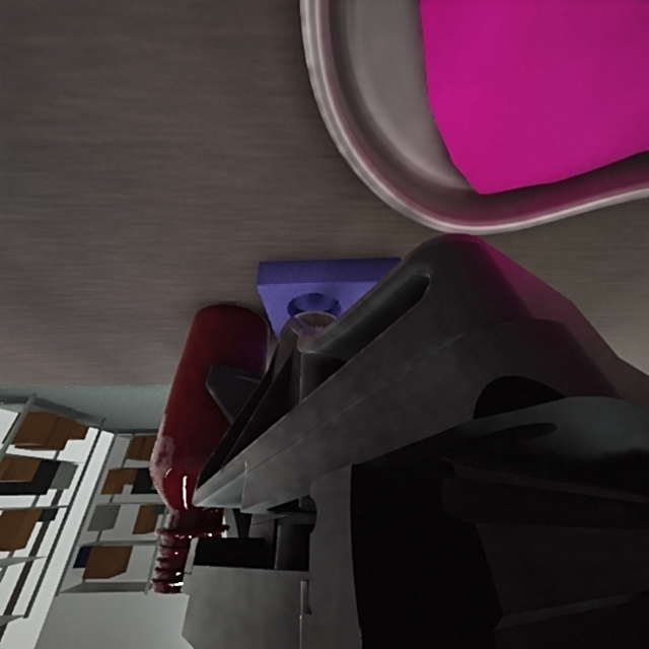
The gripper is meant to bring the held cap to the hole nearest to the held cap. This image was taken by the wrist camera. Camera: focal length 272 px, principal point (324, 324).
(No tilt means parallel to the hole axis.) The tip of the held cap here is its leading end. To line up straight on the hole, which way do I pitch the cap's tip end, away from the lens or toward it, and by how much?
Toward the lens, 8°
